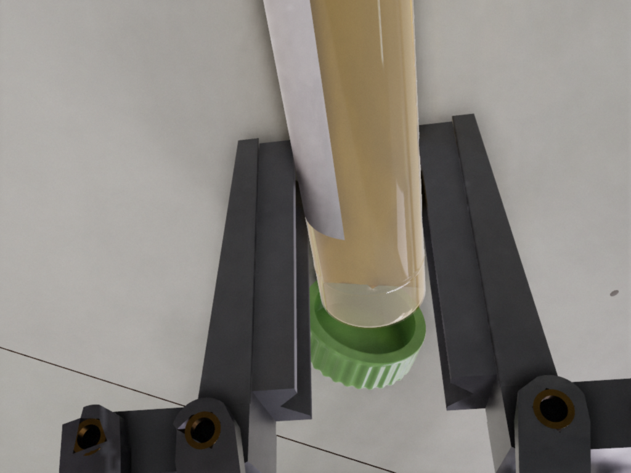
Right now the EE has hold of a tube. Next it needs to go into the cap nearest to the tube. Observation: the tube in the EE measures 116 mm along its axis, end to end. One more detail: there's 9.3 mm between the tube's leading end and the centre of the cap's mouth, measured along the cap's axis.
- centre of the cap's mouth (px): [365, 313]
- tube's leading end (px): [372, 289]
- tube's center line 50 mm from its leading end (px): [352, 122]
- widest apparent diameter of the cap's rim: 105 px
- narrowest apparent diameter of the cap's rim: 71 px
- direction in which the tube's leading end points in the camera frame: [0.14, 0.76, 0.63]
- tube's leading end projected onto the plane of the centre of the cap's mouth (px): [363, 314]
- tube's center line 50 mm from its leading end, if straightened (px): [432, 122]
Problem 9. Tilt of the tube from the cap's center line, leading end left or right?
right
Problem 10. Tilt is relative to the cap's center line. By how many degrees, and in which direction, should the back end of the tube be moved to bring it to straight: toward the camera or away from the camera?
7°, away from the camera
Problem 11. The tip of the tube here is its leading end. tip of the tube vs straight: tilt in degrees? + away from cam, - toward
+7°
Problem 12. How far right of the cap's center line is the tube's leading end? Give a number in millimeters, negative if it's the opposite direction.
-0.3
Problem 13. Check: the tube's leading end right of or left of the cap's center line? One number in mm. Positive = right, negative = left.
-0.3
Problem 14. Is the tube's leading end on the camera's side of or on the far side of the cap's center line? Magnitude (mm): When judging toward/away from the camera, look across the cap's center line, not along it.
camera's side, 0.4 mm
